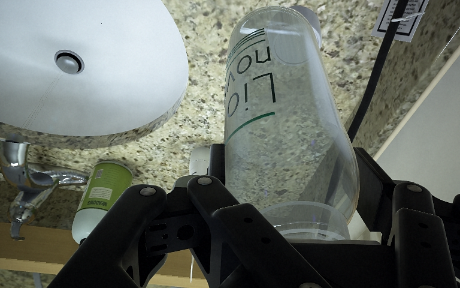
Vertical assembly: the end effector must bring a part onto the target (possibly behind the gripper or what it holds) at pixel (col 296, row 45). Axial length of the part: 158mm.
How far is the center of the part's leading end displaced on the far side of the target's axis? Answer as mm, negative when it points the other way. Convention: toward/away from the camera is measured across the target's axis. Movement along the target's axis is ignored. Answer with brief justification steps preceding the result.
Leading end at (271, 44), target at (296, 45)
Gap along the axis ≈ 3.7 mm
Pushed straight on, it lands at (270, 41)
Its miss has a component of 9.7 px toward the camera
Scale that way ≈ 1.33 px/mm
Offset = 9.7 / 1.33 = 7.3 mm
=> -7.3
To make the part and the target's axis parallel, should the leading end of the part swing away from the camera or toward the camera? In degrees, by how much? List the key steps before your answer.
If it were straight, the part would be seen about 31° from end-on
It's seen about 33° from end-on
Its back end leans 33 - 31 = 2° away from the camera, so its leading end points toward the camera
=> 2° away
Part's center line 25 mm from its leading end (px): (274, 67)
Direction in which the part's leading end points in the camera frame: [0.00, -0.74, 0.67]
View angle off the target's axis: 32°
